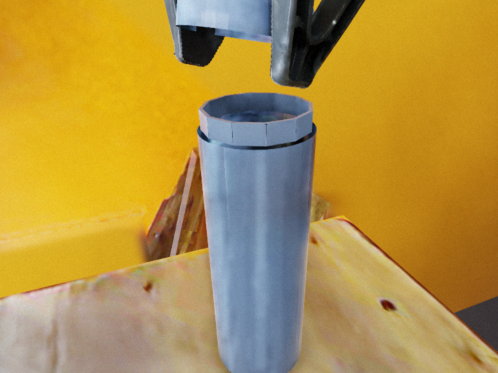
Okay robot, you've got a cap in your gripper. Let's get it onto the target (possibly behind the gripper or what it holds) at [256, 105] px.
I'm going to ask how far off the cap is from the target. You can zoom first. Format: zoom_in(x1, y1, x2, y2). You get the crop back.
zoom_in(130, 0, 350, 220)
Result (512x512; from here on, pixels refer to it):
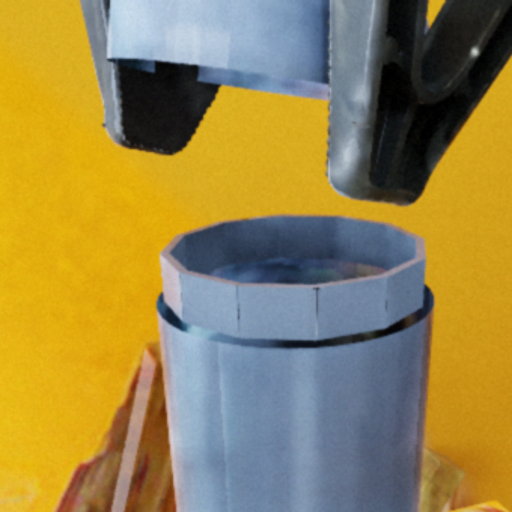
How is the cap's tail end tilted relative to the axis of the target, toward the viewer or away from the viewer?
away
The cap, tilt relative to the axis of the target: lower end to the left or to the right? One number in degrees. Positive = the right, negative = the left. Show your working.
Lower end at [266, 85]
10 mm back along its center line: [276, 8]
If it were straight, that would be at [264, 7]
The difference has a component of 11.6 px to the right
At about 7.2 px/mm, that's 11.6 / 7.2 = 1.6 mm
Its tail end leans asin(1.6 / 10) = 9° that way, so its lower end points to the left
So: -9
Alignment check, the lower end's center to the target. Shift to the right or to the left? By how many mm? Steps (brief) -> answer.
Lower end at [266, 85], target at [294, 245]
Gap along the axis ≈ 23.8 mm
Pushed straight on, it lands at [270, 248]
Its miss has a component of 23.2 px to the left
Scale that way ≈ 6.31 px/mm
Offset = 23.2 / 6.31 = 3.7 mm
So: right, 3.7 mm
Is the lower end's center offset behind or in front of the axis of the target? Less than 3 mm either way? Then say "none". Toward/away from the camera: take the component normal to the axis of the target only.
none
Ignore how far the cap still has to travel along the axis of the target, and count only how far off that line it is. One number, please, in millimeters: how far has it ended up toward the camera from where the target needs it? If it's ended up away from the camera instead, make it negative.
+1.4 mm
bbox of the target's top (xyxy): [161, 214, 426, 287]
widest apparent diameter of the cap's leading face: 320 px
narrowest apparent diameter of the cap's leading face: 18 px
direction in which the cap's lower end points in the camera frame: [-0.14, 0.93, 0.34]
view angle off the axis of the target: 74°
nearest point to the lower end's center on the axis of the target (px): [292, 84]
